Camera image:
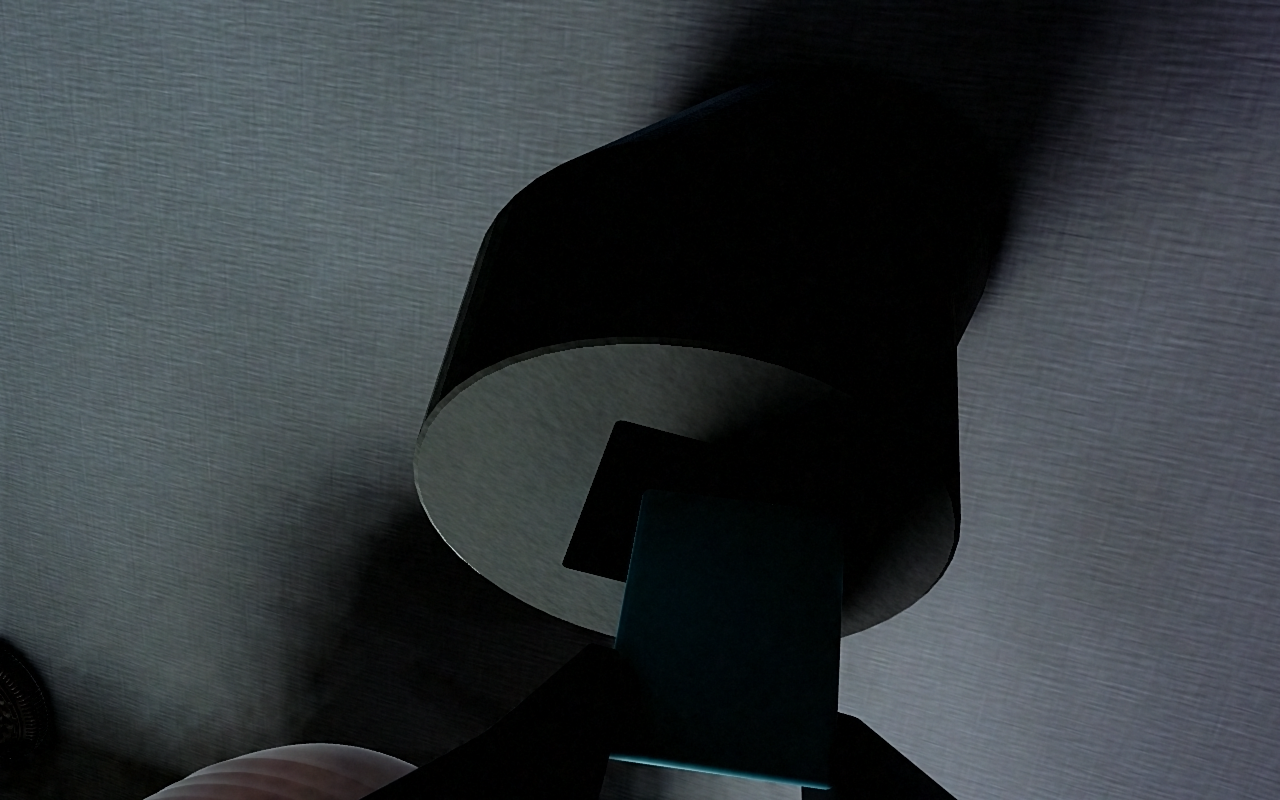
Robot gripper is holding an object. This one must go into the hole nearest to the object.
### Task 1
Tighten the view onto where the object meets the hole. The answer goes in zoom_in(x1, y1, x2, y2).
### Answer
zoom_in(400, 60, 1140, 800)
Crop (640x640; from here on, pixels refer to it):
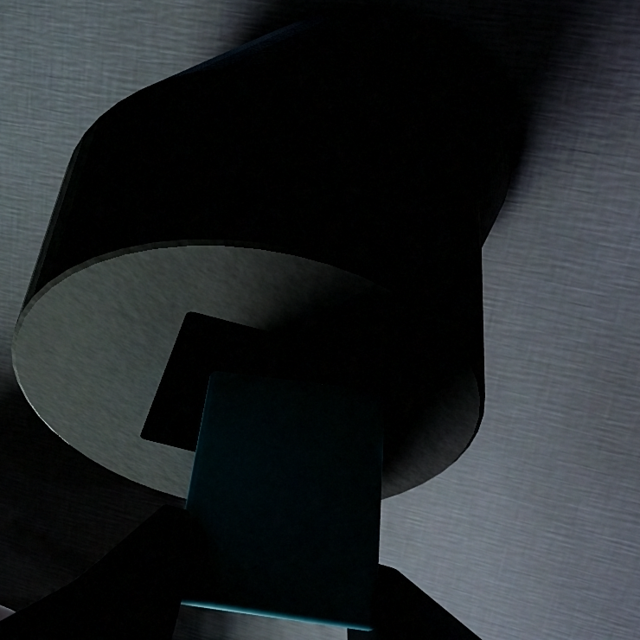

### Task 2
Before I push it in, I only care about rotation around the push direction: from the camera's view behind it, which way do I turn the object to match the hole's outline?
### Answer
Clockwise

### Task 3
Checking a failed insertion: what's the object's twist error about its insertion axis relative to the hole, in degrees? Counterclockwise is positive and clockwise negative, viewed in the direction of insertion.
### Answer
13°

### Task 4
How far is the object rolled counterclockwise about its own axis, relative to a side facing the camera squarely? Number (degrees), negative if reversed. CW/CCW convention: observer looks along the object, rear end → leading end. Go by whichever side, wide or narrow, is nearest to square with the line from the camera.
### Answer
0

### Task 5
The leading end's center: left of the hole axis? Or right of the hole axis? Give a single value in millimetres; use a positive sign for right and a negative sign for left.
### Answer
+9

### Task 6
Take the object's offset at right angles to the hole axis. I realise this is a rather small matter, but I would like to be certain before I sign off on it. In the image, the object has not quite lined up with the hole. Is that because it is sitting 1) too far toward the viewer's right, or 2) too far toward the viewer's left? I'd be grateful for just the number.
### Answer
1

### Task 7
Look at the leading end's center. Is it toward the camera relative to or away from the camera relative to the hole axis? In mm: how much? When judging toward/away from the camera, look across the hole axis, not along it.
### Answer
Away, 7 mm

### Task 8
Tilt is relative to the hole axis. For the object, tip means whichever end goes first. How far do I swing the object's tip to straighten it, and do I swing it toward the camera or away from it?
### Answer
3°, toward the camera

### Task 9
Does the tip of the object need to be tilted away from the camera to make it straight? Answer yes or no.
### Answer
no

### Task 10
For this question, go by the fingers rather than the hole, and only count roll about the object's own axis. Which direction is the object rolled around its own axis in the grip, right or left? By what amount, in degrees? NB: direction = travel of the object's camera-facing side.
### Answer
Left, 14 degrees

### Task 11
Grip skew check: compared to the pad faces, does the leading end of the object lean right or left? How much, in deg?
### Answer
Left, 1 degree

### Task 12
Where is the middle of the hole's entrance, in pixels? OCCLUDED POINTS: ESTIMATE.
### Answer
(241, 400)

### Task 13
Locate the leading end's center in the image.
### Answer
(289, 449)

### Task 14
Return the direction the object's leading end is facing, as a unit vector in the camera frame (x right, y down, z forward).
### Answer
[0.15, -0.73, 0.67]

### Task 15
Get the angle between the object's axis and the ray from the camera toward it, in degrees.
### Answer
56 degrees

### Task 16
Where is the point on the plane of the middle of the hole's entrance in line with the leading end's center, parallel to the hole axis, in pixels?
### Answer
(291, 428)

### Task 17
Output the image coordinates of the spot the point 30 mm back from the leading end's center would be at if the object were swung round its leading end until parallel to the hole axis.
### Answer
(271, 612)
